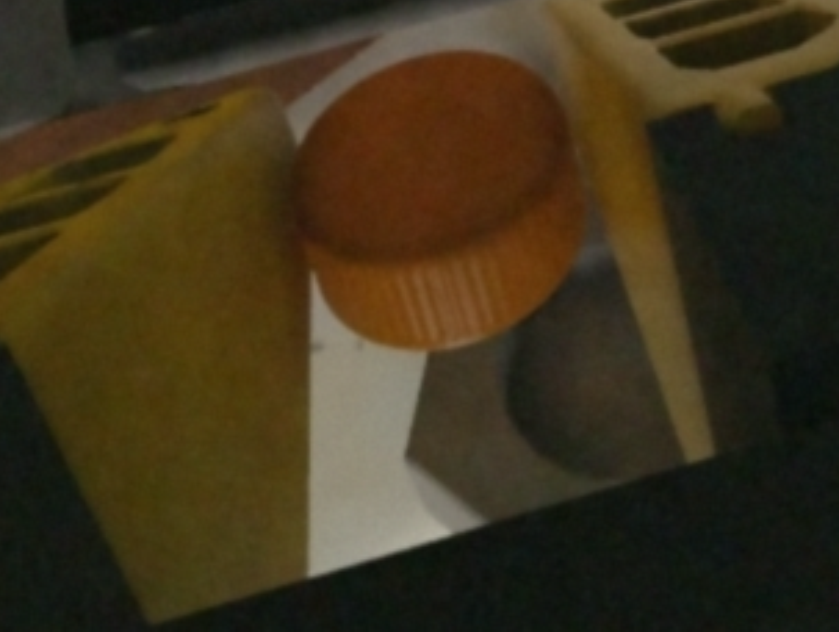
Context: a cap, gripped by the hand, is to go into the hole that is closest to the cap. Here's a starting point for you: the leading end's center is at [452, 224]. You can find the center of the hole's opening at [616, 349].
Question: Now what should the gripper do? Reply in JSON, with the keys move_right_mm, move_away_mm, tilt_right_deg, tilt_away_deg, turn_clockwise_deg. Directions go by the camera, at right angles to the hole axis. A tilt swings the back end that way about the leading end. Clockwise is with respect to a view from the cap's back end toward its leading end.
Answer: {"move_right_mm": 15.0, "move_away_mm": 1.1, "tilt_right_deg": 0, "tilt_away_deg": -4, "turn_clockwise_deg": 0}
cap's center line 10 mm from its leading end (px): [431, 158]
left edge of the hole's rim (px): [497, 387]
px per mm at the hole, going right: 7.8
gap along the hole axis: 33.4 mm
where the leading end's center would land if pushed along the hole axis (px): [505, 393]
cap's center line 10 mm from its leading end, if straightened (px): [432, 163]
